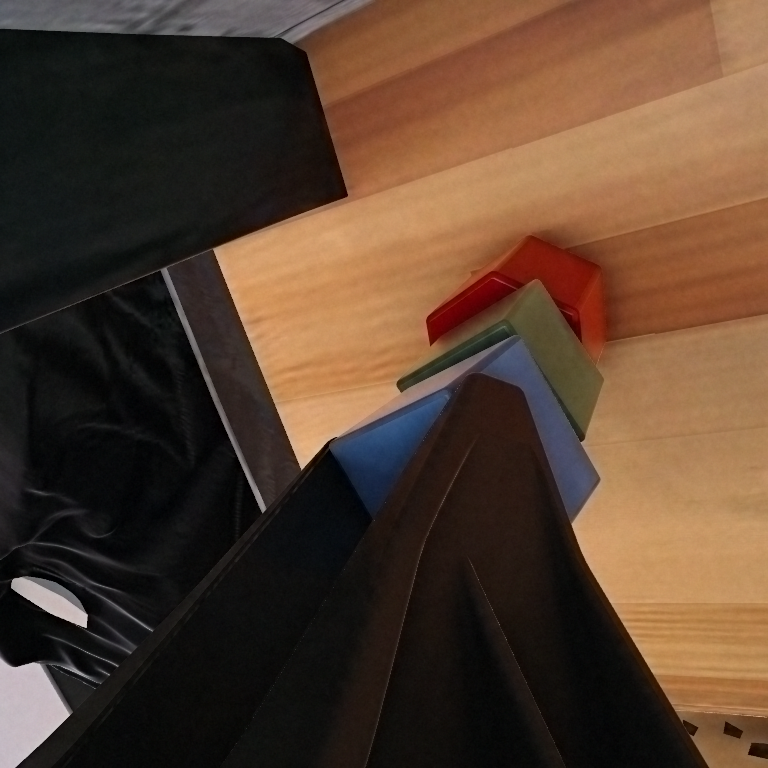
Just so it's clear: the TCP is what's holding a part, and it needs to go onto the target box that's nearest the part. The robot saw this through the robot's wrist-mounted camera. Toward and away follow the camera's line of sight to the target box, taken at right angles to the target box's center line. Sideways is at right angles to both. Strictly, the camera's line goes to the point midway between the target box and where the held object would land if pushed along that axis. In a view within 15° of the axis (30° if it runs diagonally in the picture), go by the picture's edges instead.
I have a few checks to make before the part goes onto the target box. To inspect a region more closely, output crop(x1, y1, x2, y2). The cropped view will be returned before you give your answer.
crop(318, 150, 768, 600)
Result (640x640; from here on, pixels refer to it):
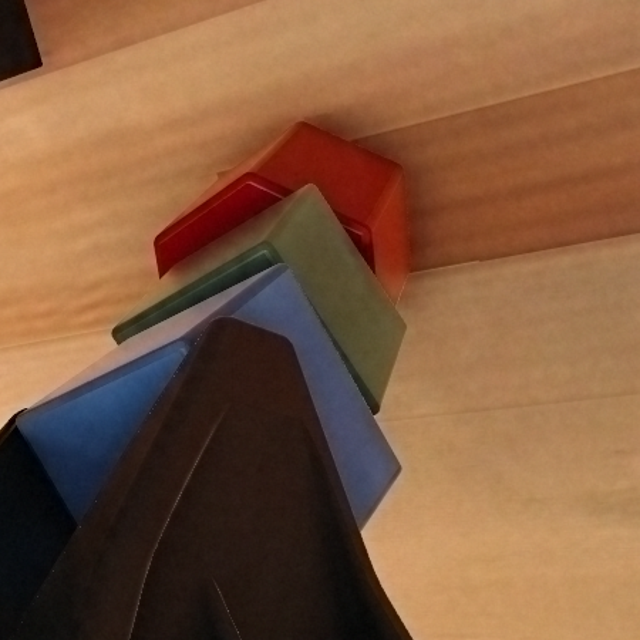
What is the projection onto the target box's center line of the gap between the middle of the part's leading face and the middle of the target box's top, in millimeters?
7.5
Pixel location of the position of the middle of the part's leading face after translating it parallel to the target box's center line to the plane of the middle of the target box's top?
[272, 375]
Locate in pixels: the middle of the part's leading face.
[258, 399]
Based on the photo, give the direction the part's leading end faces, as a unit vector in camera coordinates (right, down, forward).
[0.54, -0.35, 0.76]
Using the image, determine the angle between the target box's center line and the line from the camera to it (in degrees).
31
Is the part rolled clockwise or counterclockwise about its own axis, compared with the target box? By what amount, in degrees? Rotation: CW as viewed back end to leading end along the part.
2° clockwise
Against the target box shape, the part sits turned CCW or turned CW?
CW
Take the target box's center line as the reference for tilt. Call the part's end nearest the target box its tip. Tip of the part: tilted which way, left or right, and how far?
9° to the right
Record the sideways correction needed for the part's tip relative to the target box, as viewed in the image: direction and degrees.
Left, 9°
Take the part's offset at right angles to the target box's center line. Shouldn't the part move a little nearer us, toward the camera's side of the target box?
No
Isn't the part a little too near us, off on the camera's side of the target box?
Yes
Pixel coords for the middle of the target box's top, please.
[237, 372]
